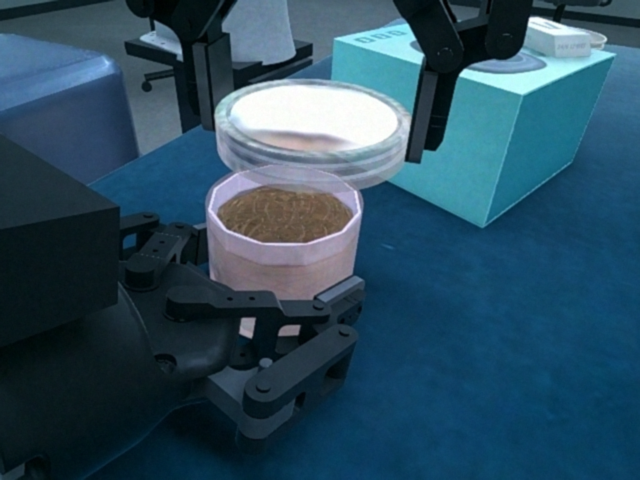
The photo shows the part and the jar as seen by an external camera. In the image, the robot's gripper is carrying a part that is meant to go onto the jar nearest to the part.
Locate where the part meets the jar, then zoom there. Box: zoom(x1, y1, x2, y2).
zoom(110, 0, 480, 370)
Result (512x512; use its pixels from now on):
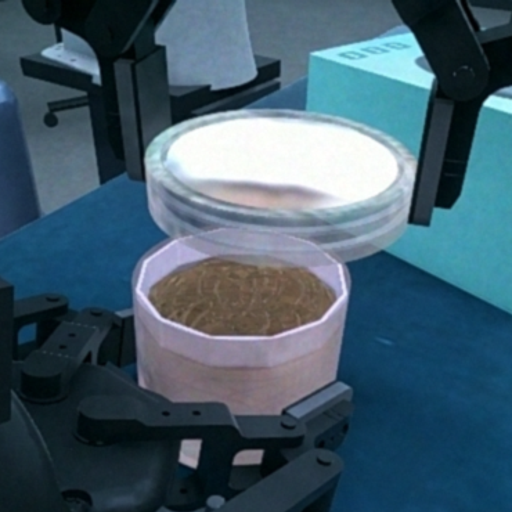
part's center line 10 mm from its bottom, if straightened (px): (282, 168)
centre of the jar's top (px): (246, 277)
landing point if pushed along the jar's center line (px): (277, 288)

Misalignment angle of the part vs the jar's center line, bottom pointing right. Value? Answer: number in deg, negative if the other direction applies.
0
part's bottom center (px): (281, 198)

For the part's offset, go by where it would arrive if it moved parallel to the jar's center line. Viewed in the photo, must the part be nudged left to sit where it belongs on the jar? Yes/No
Yes

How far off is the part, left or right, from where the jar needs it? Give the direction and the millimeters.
11 mm right
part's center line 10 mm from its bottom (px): (282, 169)

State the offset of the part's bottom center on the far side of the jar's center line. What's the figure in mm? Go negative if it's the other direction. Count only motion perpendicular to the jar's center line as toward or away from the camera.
-7
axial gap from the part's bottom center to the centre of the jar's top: 34 mm
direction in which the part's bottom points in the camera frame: [-0.05, 0.79, 0.61]
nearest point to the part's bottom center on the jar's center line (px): (246, 188)
